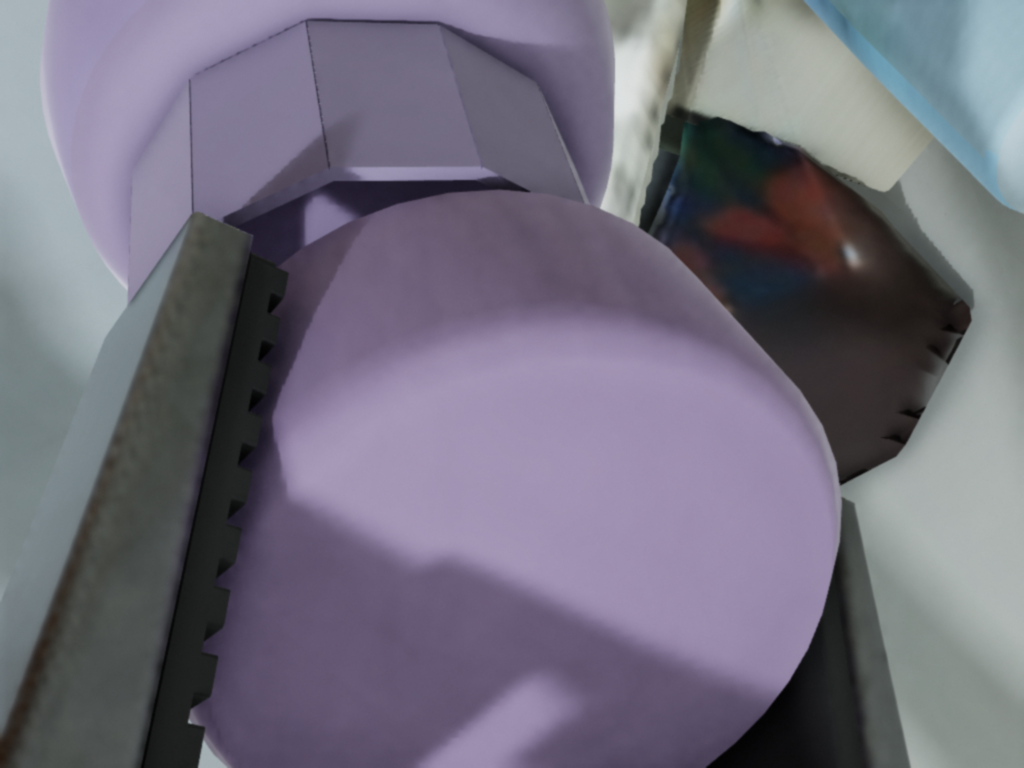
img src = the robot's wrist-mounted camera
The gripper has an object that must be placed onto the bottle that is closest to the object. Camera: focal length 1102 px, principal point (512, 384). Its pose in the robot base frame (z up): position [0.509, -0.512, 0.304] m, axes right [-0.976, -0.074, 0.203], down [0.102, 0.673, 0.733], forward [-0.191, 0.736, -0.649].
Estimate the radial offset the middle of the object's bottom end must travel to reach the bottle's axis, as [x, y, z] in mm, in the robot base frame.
[6.6, -4.4, 0.0]
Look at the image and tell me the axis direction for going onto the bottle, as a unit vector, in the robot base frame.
[0.00, 0.00, -1.00]
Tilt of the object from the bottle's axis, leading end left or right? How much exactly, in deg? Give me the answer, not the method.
4° left
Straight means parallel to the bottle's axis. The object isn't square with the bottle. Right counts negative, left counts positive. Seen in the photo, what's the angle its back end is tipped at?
-4°
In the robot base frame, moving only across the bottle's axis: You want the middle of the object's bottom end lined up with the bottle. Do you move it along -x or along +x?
+x
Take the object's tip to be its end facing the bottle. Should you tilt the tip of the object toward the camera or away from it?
toward
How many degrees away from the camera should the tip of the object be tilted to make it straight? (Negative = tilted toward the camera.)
-17°
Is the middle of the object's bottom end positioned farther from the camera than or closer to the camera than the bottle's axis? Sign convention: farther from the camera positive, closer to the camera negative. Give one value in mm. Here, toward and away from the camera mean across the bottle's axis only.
5
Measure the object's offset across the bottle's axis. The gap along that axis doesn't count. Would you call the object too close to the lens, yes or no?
No
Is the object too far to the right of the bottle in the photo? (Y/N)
Y
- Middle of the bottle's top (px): (388, 365)
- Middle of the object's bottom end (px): (467, 452)
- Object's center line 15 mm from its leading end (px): (503, 548)
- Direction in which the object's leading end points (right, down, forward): [-0.24, -0.50, 0.83]
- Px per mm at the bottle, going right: 10.1
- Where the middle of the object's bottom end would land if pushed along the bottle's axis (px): (452, 388)
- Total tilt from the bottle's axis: 17°
